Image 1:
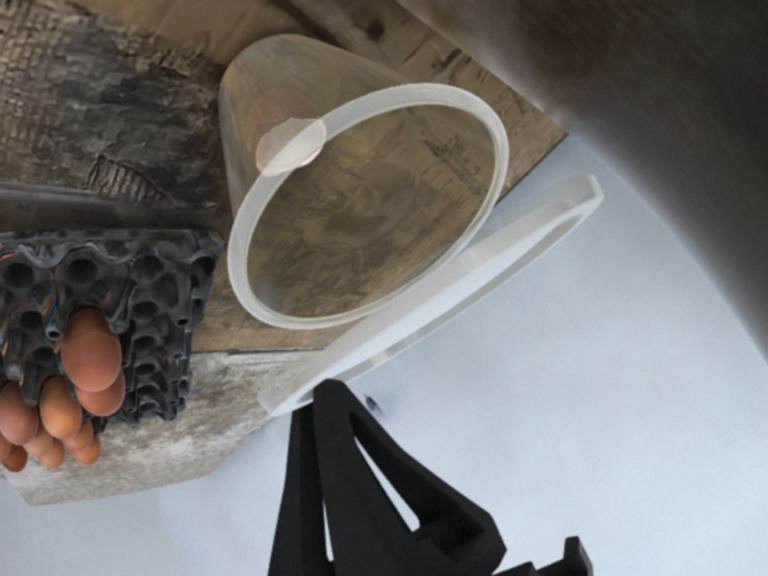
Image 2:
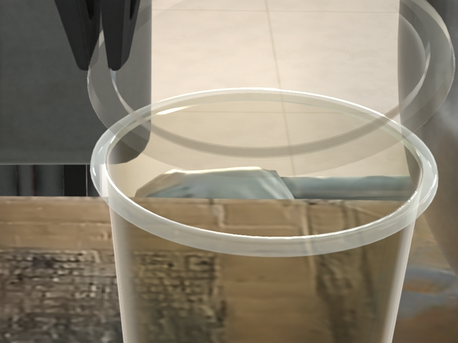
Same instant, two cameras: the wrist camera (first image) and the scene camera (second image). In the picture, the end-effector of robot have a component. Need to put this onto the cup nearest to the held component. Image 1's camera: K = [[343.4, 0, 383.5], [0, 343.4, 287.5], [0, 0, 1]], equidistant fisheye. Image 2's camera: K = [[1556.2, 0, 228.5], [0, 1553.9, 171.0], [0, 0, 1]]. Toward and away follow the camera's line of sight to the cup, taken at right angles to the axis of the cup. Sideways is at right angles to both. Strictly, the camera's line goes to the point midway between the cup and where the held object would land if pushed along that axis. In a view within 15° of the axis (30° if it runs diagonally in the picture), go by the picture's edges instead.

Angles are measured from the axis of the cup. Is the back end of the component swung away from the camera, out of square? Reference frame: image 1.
Yes

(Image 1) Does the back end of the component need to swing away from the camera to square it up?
No

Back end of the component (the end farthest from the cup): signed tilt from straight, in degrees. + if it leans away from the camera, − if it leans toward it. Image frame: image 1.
12.0°

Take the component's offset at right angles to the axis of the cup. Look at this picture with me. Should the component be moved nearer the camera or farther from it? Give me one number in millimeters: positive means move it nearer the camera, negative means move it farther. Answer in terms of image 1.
-4.5 mm

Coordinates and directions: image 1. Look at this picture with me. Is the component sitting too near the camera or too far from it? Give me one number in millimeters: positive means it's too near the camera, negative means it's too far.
+4.5 mm

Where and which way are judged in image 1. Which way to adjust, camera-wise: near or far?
Far.

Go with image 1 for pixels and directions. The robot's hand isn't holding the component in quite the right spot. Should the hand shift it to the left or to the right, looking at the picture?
It should shift it to the right.

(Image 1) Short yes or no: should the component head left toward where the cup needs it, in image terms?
No
